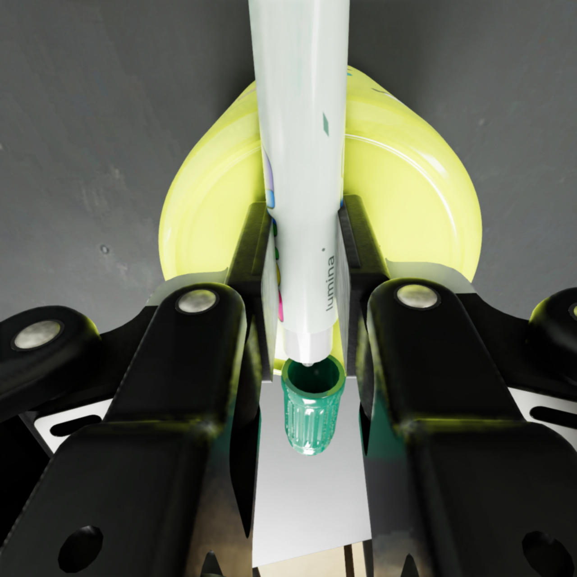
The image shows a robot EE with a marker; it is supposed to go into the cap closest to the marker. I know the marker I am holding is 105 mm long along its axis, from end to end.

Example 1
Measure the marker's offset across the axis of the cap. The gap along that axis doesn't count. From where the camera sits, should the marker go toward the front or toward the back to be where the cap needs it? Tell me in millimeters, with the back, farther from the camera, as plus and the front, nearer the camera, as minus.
-1.5 mm
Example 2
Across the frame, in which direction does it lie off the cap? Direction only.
left
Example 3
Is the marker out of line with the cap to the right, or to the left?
left
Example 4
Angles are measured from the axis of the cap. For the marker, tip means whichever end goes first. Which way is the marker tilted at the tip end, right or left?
Right
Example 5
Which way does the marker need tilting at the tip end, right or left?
Left
